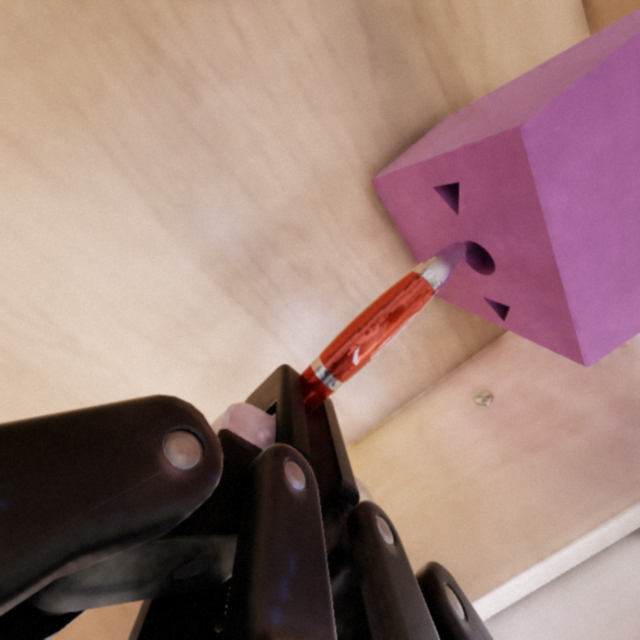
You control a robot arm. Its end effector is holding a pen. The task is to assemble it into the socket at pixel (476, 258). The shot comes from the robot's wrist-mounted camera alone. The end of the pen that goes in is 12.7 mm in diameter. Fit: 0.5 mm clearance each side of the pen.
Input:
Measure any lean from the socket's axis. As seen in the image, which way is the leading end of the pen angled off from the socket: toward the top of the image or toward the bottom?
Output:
top
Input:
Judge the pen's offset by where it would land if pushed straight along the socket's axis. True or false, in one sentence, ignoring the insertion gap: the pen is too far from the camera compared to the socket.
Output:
False, it is not too far from the camera.
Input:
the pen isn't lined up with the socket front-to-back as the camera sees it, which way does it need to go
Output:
back, away from the camera
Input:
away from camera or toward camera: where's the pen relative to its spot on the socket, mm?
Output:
toward camera, 8.5 mm
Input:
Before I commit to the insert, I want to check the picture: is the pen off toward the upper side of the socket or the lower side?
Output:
It's off toward the upper side in the picture.
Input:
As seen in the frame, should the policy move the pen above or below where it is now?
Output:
Below
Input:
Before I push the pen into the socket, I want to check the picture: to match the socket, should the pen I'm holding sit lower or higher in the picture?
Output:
lower
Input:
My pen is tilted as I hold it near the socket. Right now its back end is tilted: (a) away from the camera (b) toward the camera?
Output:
a
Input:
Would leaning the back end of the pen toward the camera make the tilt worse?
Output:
No
